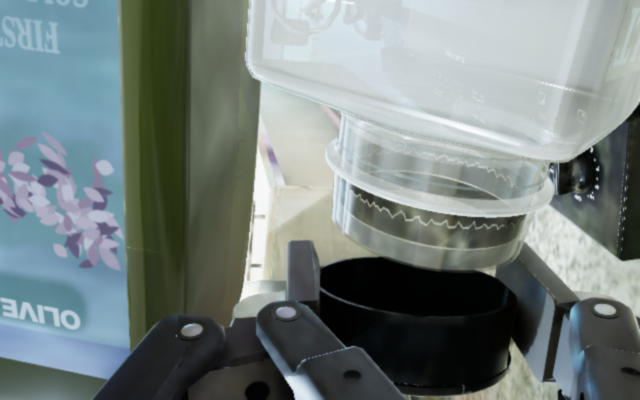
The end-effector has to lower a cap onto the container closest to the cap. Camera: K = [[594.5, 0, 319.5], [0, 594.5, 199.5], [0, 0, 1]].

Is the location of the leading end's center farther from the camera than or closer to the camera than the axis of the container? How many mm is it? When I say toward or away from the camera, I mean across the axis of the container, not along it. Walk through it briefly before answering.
Leading end at (411, 282), container at (424, 225)
Gap along the axis ≈ 16.7 mm
Pushed straight on, it lands at (421, 226)
Its miss has a component of 1.0 px closer to the camera
Scale that way ≈ 1.54 px/mm
Offset = 1.0 / 1.54 = 0.6 mm
Answer: closer, 0.6 mm
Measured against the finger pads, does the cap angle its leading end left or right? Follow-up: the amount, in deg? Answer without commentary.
right, 2°
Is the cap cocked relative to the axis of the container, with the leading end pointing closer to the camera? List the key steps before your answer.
Leading end at (411, 282)
10 mm back along its center line: (408, 317)
If it were straight, that would be at (405, 313)
The difference has a component of 4.2 px closer to the camera
At about 1.96 px/mm, that's 4.2 / 1.96 = 2.1 mm
Its back end leans asin(2.1 / 10) = 12° that way, so its leading end points farther from the camera
Answer: no
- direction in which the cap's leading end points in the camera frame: [0.05, -0.99, -0.16]
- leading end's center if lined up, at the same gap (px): (413, 281)
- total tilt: 14°
